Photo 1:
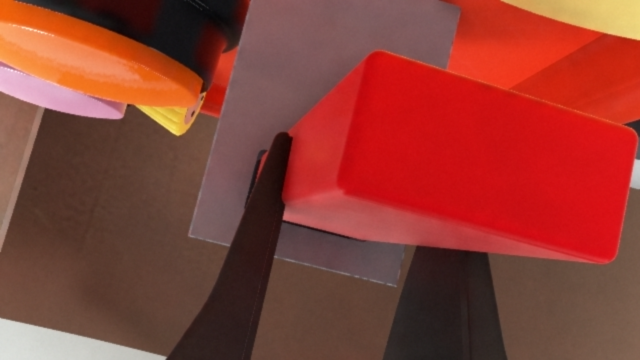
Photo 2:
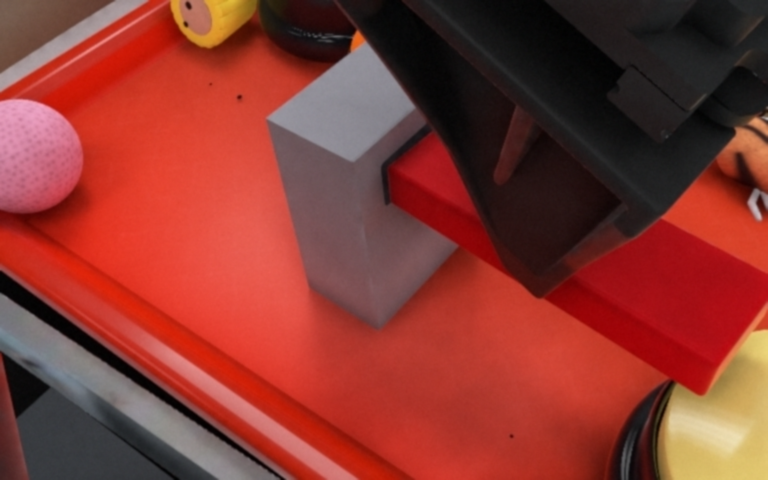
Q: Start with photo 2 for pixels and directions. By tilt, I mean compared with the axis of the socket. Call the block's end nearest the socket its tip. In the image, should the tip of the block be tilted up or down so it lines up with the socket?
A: down

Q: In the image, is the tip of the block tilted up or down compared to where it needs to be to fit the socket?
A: up

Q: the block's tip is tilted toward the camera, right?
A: no

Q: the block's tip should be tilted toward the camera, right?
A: yes

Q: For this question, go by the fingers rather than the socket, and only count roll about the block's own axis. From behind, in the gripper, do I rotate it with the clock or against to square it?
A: against

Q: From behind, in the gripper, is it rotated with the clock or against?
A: with

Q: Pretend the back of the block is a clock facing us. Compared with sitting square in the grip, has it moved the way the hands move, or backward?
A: It has moved the way the hands move, 2°.
